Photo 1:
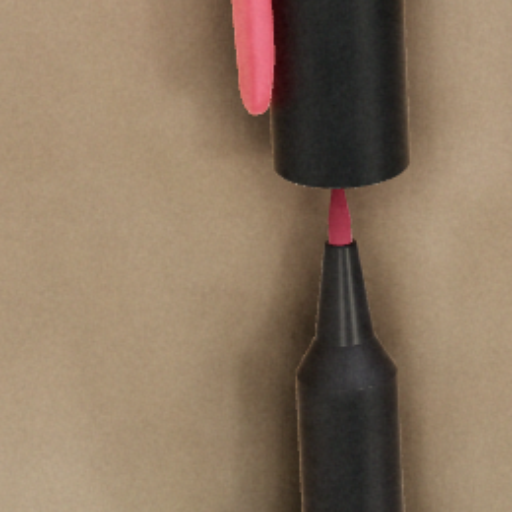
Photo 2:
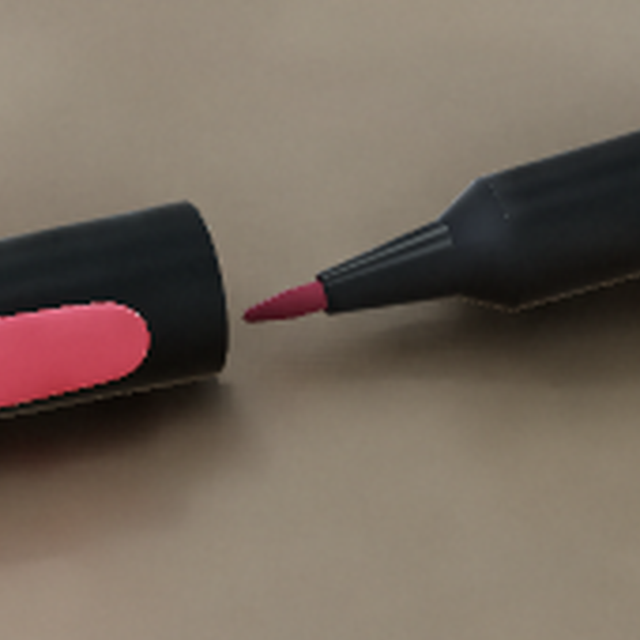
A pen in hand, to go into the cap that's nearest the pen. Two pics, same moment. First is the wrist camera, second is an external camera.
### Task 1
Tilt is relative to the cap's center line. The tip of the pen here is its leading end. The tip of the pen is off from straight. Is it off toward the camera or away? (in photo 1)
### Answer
away

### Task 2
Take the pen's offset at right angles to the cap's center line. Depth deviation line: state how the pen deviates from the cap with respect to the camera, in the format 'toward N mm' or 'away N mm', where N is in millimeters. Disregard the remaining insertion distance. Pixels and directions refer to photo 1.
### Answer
away 2.6 mm

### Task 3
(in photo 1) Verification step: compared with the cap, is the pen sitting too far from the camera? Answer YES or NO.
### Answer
YES
